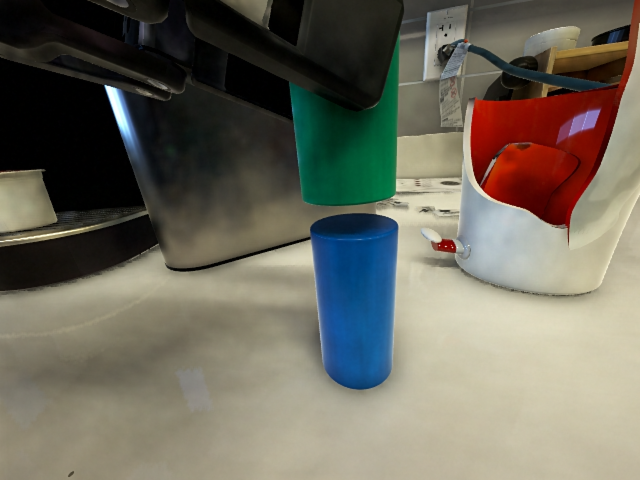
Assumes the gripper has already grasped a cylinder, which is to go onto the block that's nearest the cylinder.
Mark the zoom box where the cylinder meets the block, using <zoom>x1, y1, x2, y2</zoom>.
<zoom>240, 60, 460, 280</zoom>
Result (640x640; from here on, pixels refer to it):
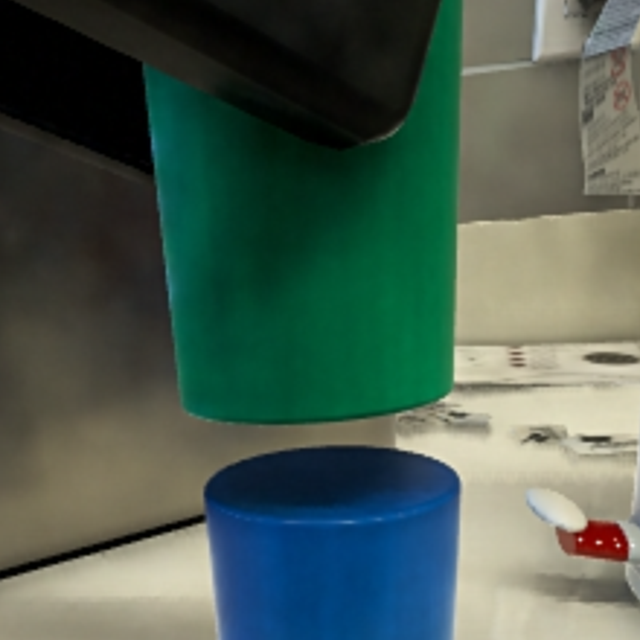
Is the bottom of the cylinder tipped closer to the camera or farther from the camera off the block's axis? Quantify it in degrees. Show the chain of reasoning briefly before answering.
If it were straight, the cylinder would be seen about 80° from end-on
It's seen about 80° from end-on
Its tail end leans 80 - 80 = 0°
=> 0 degrees
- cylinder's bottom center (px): x=314, y=397
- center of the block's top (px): x=328, y=476
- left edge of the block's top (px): x=203, y=480
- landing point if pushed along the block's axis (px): x=316, y=478
